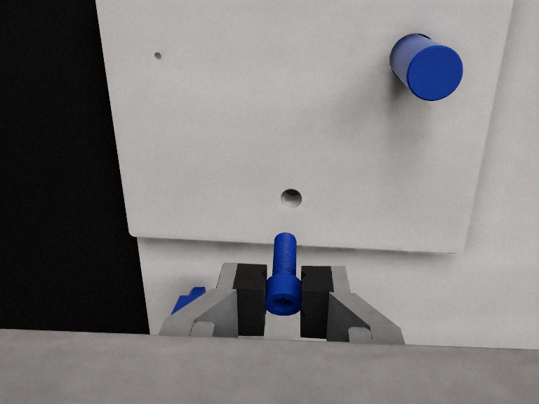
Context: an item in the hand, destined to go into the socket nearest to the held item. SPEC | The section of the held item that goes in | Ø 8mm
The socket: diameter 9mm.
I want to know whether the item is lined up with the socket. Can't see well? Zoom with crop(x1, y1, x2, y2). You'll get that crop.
crop(220, 170, 370, 320)
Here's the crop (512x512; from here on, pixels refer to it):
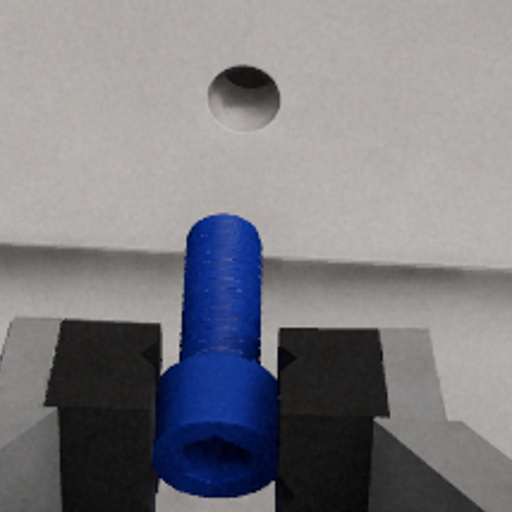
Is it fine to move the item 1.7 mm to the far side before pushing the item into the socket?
No. That move goes the wrong way. Swing the item's rear end 5 degrees left and 18 degrees to the near side, pivoting on its leading end. Move the item 1.7 mm to the near side. Then slide it straight in.
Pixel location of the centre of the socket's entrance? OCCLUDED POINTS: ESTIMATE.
[243, 99]
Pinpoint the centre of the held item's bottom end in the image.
[224, 240]
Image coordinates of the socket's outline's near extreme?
[249, 67]
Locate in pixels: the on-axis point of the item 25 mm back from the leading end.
[217, 433]
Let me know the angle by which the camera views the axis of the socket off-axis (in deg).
24 degrees
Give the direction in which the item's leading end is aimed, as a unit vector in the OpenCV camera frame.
[0.05, -0.67, 0.74]
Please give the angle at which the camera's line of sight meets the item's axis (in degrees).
47 degrees
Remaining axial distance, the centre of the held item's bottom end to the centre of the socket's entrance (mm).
33.2 mm
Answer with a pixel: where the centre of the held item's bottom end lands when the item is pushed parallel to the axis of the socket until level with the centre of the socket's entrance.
[244, 112]
